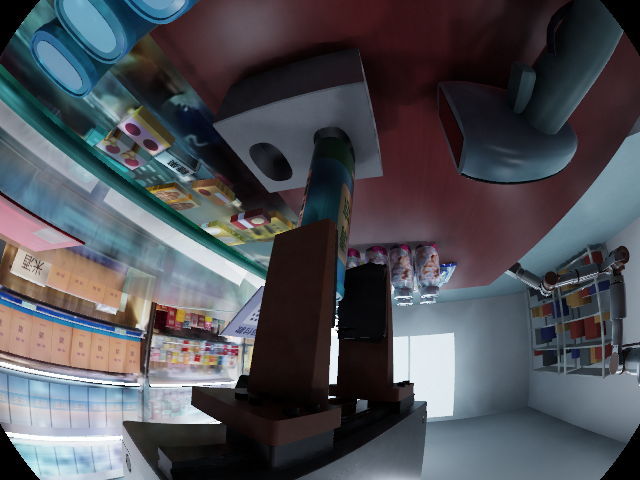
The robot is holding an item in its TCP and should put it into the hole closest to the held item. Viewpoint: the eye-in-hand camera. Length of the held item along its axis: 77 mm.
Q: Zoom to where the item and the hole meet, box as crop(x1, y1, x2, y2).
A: crop(270, 90, 400, 220)
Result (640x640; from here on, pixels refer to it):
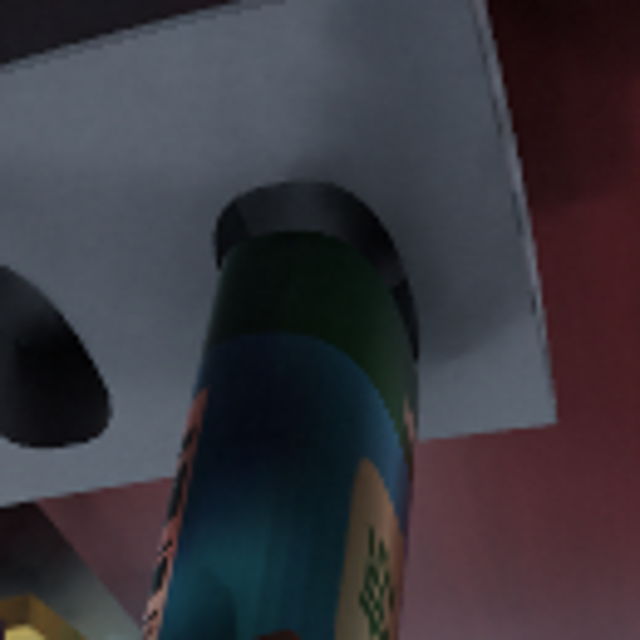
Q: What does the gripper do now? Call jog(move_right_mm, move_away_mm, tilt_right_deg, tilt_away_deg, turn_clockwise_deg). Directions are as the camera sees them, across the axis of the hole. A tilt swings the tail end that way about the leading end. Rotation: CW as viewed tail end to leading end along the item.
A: jog(-0.2, -0.3, 6, 1, 0)
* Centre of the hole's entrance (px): (321, 300)
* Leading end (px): (323, 349)
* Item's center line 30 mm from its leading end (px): (292, 558)
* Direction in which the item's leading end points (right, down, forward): [0.14, -0.91, 0.40]
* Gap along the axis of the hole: 7.8 mm
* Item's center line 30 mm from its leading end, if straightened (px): (321, 561)
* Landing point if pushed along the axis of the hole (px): (323, 302)
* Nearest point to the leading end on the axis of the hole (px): (321, 347)
